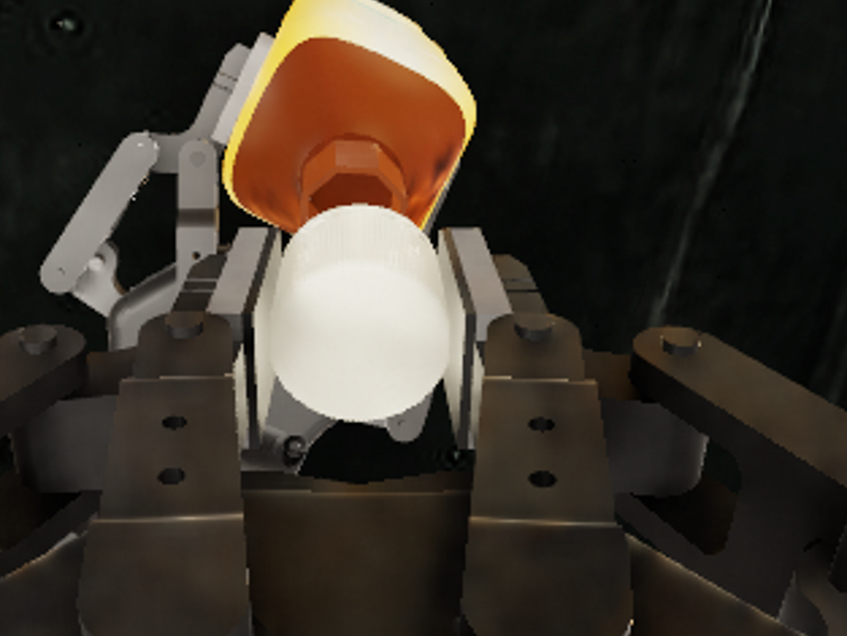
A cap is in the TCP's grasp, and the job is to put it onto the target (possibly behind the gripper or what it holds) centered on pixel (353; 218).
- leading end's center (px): (359, 280)
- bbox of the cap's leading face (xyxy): [279, 204, 440, 350]
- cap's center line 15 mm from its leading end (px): (359, 317)
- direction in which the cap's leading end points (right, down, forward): [0.02, -0.24, 0.97]
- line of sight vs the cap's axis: 24°
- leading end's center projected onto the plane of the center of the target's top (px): (356, 232)
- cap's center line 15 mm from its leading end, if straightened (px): (361, 315)
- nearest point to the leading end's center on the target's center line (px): (355, 264)
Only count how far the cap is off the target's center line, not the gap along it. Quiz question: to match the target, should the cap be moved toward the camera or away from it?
Toward it
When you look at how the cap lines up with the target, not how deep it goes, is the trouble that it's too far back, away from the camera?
Yes
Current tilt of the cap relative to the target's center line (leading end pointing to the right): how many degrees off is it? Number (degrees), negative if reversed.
1
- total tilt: 2°
